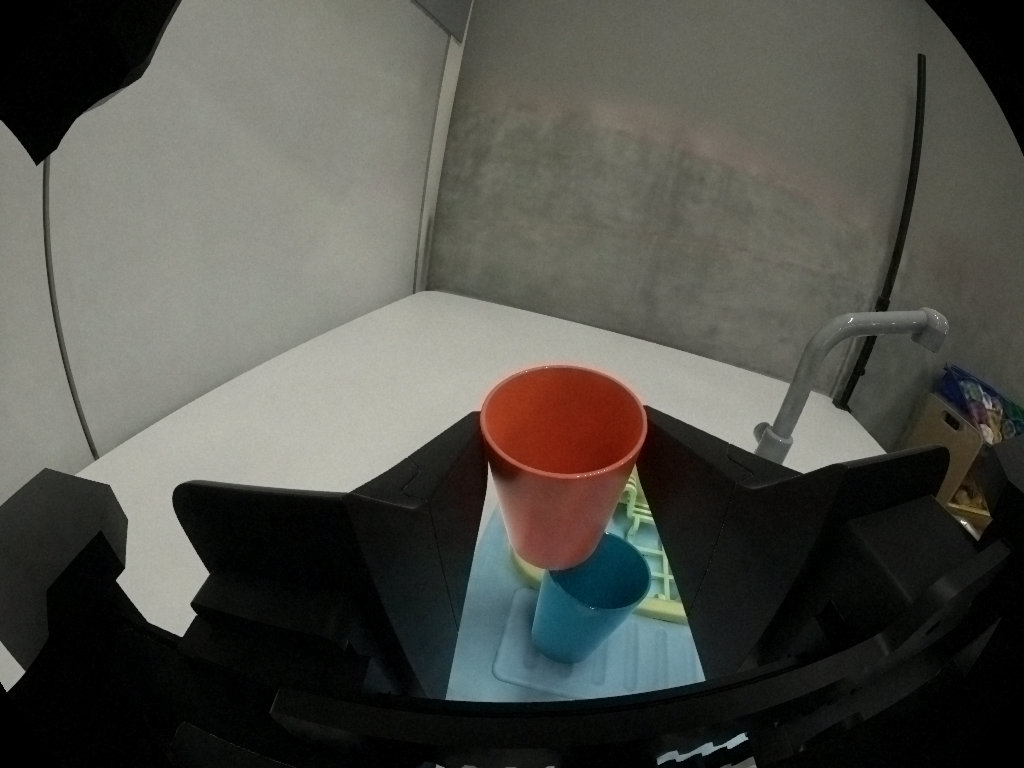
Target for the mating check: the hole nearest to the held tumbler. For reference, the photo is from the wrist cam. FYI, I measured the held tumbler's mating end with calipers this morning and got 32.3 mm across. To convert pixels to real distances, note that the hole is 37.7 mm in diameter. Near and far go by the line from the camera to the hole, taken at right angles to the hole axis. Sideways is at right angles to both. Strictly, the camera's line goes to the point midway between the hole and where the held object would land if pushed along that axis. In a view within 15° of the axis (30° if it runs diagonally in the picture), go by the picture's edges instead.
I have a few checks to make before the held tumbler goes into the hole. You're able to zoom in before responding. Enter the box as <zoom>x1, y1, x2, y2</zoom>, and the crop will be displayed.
<zoom>350, 330, 760, 740</zoom>
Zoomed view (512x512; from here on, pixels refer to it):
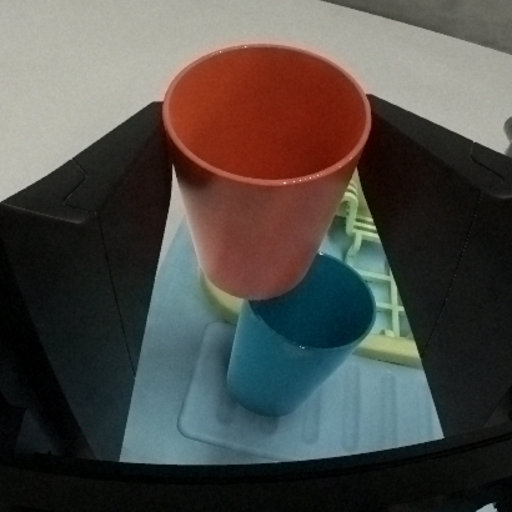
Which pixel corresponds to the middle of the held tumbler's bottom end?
(254, 251)
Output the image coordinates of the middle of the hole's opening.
(313, 295)
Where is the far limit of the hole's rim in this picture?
(326, 255)
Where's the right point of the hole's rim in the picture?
(372, 316)
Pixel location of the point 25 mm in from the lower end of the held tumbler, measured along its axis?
(260, 193)
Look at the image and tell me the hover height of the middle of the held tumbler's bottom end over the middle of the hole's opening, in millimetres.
17
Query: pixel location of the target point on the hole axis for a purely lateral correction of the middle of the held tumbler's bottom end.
(331, 258)
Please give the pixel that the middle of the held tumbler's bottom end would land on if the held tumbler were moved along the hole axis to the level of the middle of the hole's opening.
(241, 289)
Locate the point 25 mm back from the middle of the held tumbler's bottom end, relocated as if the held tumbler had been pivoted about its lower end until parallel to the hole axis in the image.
(278, 179)
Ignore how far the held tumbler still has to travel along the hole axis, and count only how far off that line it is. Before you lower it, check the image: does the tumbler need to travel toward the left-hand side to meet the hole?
No
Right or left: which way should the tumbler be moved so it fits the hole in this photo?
right
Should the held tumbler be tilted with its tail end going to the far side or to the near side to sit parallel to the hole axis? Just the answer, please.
Far side
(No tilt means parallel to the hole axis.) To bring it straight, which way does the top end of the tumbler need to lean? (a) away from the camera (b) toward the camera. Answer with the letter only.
a
